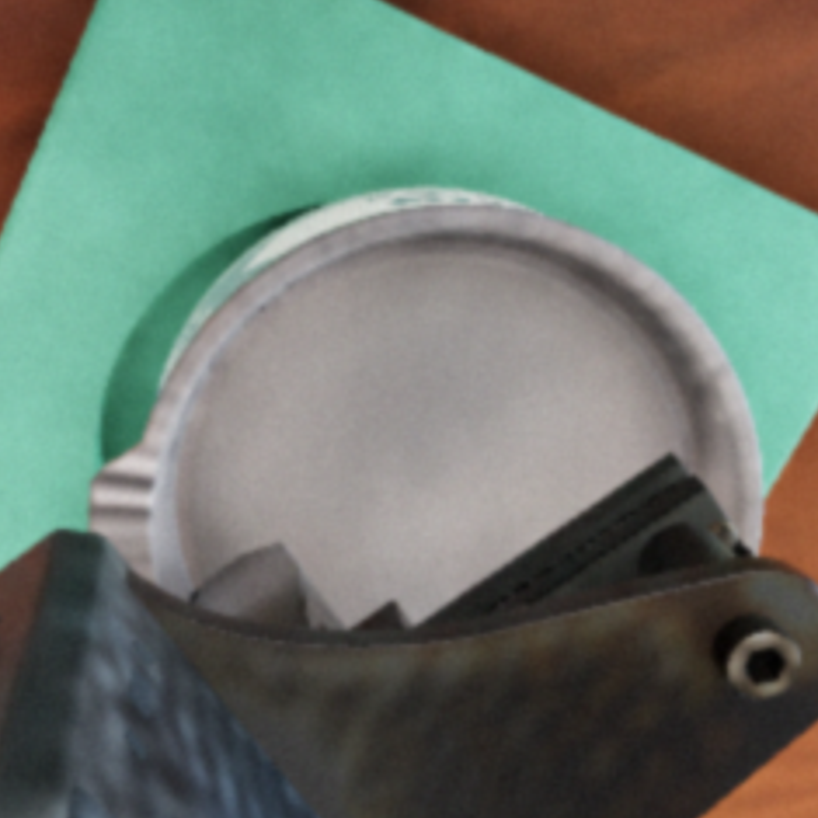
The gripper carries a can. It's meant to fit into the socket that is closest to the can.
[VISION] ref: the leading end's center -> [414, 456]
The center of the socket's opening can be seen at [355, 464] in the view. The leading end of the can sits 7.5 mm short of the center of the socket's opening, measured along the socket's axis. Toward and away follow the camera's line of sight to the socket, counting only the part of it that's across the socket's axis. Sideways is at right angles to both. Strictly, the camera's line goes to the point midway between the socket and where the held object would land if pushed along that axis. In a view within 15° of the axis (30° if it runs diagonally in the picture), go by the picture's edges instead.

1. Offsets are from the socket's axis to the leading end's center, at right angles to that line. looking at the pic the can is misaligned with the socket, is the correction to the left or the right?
to the left
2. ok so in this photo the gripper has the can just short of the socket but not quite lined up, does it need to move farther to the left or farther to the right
farther to the left
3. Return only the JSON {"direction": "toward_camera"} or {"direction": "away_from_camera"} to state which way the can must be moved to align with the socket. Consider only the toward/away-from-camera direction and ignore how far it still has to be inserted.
{"direction": "away_from_camera"}
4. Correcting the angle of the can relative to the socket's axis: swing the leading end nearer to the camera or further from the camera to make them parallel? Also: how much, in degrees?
2.5 deg nearer
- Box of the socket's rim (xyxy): [96, 203, 616, 699]
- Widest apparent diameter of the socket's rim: 524 px
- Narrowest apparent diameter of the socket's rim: 495 px
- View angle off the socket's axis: 17.7 deg
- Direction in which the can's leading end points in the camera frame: [0.01, -0.28, 0.96]
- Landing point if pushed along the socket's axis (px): [407, 439]
